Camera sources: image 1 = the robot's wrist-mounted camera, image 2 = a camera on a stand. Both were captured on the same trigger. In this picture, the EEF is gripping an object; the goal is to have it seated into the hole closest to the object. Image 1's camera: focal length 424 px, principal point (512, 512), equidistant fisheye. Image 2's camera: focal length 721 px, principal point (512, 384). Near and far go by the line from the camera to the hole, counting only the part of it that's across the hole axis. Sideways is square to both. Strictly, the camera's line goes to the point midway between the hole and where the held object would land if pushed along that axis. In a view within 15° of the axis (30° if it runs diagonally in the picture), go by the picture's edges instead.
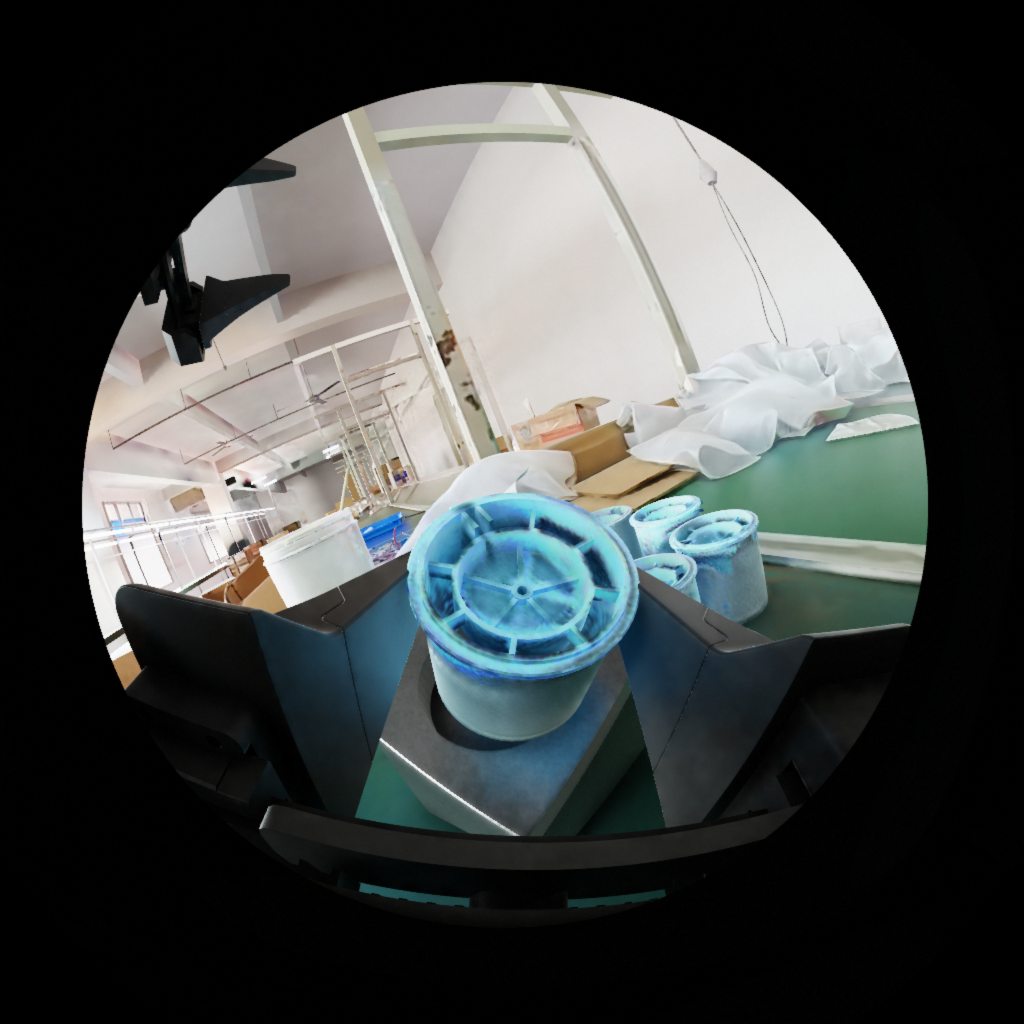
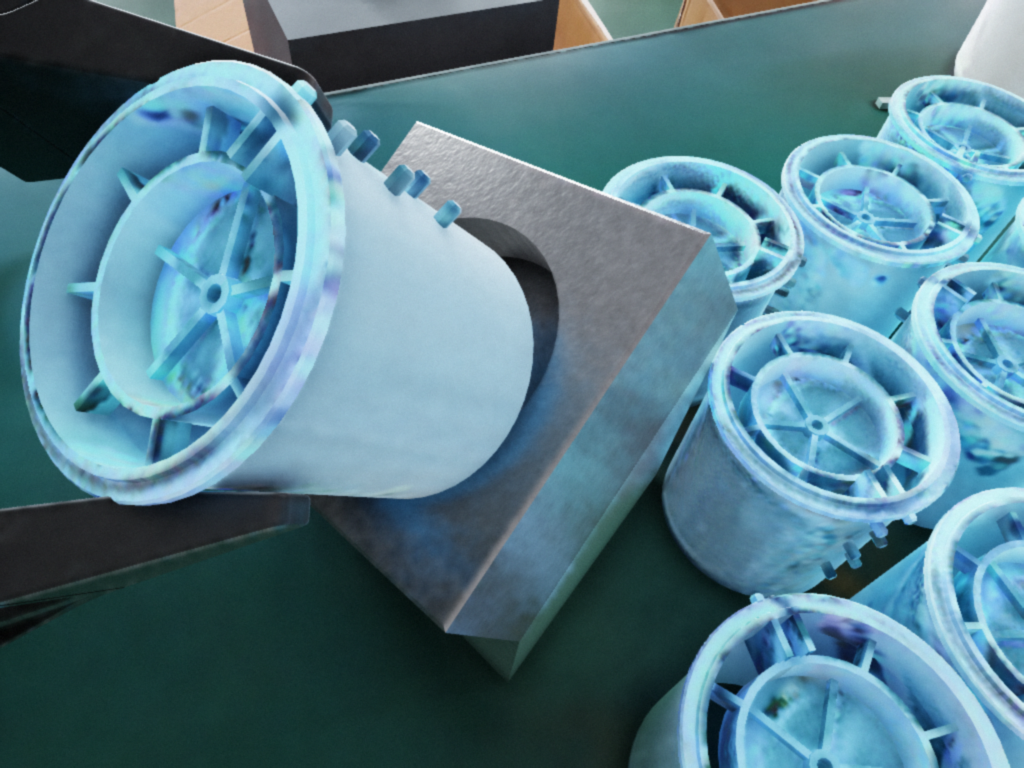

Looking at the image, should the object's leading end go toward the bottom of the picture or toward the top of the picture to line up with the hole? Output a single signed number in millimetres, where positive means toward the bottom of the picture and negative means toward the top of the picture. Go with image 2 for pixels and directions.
-6

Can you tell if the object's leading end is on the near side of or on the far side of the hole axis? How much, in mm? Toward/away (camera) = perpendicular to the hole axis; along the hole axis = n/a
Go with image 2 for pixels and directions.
5 mm to the near side
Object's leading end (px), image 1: (511, 670)
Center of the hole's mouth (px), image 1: (491, 679)
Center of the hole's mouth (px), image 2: (432, 335)
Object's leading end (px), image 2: (411, 361)
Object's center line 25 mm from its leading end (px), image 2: (319, 329)
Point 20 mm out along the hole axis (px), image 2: (373, 289)
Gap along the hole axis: 6 mm
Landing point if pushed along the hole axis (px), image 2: (427, 372)
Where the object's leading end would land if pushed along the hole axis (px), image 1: (514, 678)
